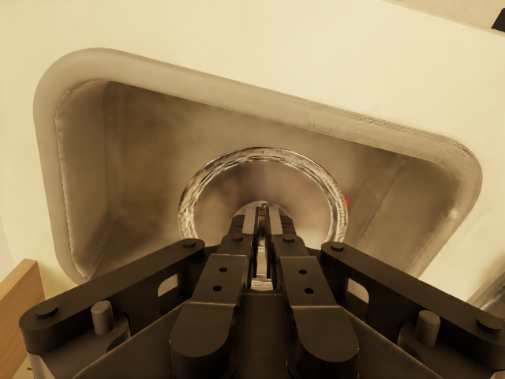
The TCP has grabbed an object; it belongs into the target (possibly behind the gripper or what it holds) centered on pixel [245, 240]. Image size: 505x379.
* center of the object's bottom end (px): [262, 223]
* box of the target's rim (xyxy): [43, 58, 487, 341]
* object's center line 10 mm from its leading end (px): [262, 233]
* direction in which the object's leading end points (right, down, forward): [0.04, -0.48, 0.88]
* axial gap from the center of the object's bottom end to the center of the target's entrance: 4.9 mm
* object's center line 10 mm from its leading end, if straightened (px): [262, 234]
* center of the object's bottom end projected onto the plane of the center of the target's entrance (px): [262, 218]
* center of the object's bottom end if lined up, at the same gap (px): [244, 245]

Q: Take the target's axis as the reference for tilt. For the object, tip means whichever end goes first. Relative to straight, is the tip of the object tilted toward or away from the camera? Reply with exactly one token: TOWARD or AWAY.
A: AWAY

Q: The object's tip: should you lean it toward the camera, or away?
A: toward

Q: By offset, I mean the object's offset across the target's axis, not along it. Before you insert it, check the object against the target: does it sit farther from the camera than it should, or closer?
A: Closer

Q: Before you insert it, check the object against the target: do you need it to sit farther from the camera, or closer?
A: Farther
